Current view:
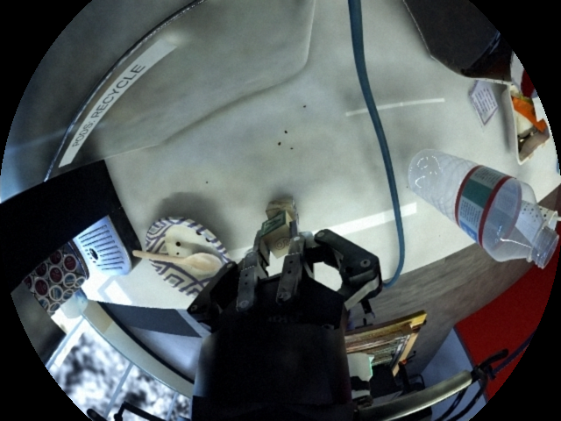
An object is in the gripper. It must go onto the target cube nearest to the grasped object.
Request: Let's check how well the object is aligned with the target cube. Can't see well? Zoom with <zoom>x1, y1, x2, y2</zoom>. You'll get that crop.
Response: <zoom>230, 170, 330, 270</zoom>
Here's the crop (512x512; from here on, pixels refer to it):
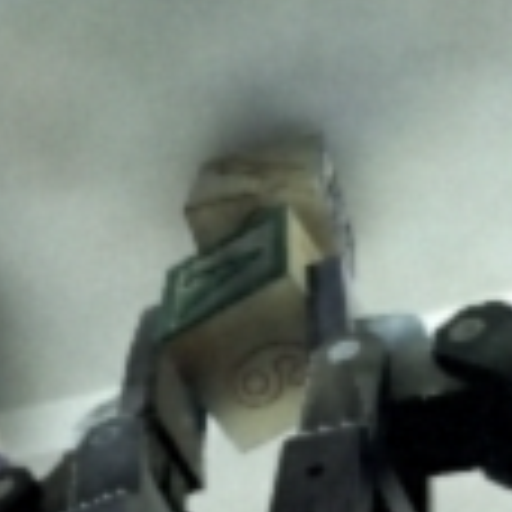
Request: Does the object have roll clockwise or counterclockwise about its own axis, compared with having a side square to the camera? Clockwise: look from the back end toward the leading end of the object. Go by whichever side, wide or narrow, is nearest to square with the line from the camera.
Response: Counterclockwise
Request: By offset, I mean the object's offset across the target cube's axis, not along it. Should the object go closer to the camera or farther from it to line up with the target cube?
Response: Closer
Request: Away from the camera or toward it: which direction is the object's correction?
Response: Toward the camera.
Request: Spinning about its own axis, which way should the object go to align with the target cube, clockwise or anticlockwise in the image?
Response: It should go clockwise.
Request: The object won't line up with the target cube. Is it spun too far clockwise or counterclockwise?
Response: It's spun 16° too far counterclockwise.
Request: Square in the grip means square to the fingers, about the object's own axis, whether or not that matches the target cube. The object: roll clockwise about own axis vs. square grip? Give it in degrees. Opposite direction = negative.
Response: -8
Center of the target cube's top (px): (270, 255)
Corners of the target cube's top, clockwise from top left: (181, 207), (321, 174), (356, 302), (223, 330)
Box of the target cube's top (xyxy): [181, 174, 356, 330]
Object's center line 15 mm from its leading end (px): (262, 327)
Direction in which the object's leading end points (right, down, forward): [0.02, -0.41, 0.91]
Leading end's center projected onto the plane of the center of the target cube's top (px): (265, 279)
